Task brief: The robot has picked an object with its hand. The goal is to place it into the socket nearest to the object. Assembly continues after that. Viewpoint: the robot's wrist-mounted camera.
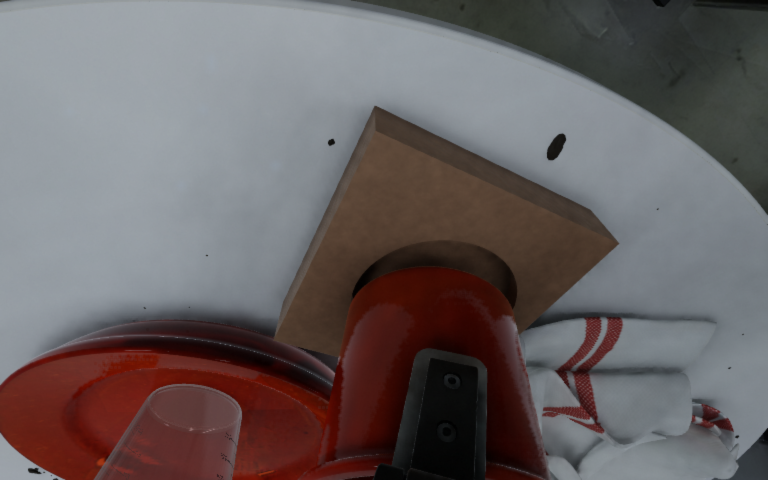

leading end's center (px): x=428, y=318
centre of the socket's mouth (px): x=433, y=305
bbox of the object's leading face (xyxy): [352, 263, 509, 360]
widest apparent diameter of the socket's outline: 167 px
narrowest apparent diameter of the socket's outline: 113 px
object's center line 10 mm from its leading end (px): x=429, y=335
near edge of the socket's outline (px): x=423, y=241
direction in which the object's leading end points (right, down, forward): [0.09, -0.66, 0.75]
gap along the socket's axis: 7.2 mm
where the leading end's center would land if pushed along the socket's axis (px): x=427, y=307
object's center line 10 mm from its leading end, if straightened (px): x=431, y=335
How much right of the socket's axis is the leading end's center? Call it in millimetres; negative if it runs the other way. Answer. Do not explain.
-3.4
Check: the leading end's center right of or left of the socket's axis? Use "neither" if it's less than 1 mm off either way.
left
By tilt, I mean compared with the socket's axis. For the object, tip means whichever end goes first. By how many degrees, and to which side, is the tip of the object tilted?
7° to the right
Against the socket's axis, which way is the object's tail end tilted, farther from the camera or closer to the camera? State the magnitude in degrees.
farther, 3°
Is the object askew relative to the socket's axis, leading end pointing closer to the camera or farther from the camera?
closer
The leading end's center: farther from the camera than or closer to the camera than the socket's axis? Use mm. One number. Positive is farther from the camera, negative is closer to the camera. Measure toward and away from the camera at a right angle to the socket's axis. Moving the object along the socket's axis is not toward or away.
1.1
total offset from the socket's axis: 3.6 mm
